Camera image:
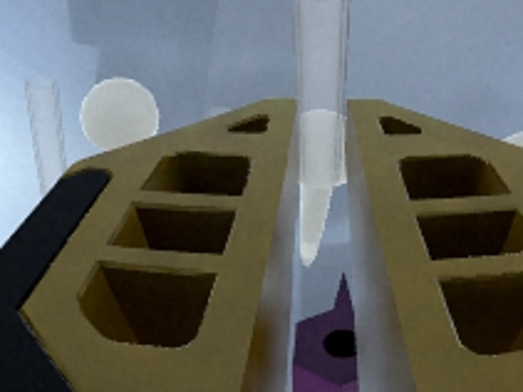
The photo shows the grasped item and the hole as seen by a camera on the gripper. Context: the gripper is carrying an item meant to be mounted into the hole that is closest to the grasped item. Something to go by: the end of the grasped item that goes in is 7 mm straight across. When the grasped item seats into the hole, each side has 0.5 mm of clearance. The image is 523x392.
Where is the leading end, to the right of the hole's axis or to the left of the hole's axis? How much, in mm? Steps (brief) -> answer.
Leading end at [319, 174], hole at [342, 343]
Gap along the axis ≈ 43.8 mm
Pushed straight in, it lands at [315, 337]
Its miss has a component of 27.0 px to the left
Scale that way ≈ 4.91 px/mm
Offset = 27.0 / 4.91 = 5.5 mm
So: 5.5 mm left
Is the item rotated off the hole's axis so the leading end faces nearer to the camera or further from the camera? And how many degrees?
20 degrees further
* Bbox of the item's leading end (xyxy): [299, 158, 340, 191]
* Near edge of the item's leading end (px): [318, 191]
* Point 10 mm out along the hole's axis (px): [344, 313]
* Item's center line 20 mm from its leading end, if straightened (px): [321, 68]
